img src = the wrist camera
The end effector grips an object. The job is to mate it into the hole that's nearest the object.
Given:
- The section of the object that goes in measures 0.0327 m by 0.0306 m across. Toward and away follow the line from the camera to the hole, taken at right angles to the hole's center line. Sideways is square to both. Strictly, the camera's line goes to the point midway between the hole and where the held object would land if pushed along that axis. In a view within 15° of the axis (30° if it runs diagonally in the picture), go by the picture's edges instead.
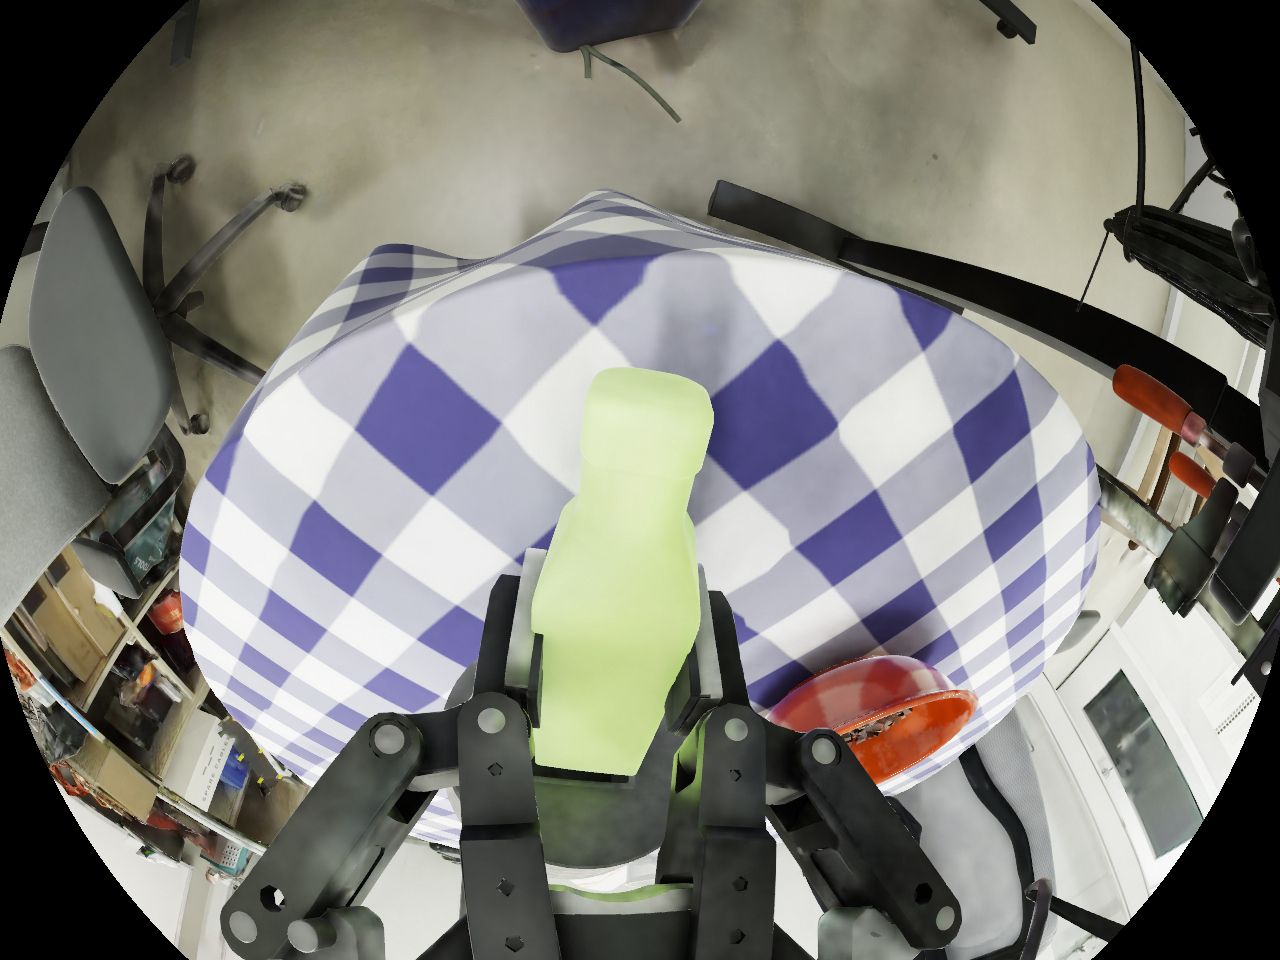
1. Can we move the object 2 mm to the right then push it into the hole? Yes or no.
No. That move goes the wrong way. Tilt the object's back end 8.4° to the right and 3.8° further from the camera, pivoting on its leading end. Turn it 5.7° anticlockwise, as seen from its back end. Shift the object 2 mm to the left. Then slide it straight in.

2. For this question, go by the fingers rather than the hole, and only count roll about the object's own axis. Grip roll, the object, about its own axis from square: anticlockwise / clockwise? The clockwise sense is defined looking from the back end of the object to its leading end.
clockwise

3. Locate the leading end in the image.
(588, 734)

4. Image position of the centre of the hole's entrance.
(579, 738)

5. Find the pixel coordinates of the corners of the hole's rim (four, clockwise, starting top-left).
(532, 691), (625, 704), (630, 784), (526, 774)

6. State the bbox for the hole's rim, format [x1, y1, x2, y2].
[526, 691, 630, 784]

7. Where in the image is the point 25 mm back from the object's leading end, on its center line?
(595, 698)

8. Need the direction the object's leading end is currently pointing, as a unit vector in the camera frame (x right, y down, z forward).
[-0.16, 0.84, 0.52]

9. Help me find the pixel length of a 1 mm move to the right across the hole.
2.9

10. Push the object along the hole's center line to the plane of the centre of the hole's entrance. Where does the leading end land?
(584, 740)
